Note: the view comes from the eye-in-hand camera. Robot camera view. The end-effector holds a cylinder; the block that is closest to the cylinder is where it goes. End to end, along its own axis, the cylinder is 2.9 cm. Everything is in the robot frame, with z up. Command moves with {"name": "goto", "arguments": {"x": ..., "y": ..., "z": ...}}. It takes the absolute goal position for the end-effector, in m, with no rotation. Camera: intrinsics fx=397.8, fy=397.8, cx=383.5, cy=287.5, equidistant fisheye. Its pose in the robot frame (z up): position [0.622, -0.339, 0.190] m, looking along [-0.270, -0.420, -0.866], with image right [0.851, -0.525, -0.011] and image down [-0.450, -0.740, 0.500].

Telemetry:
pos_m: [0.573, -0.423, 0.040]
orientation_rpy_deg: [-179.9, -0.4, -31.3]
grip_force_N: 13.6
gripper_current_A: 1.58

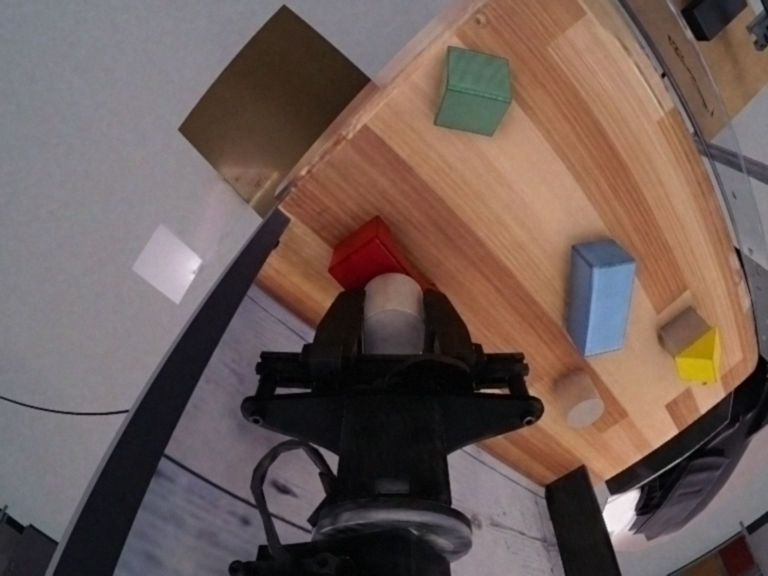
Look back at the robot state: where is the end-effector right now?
[0.573, -0.423, 0.040]
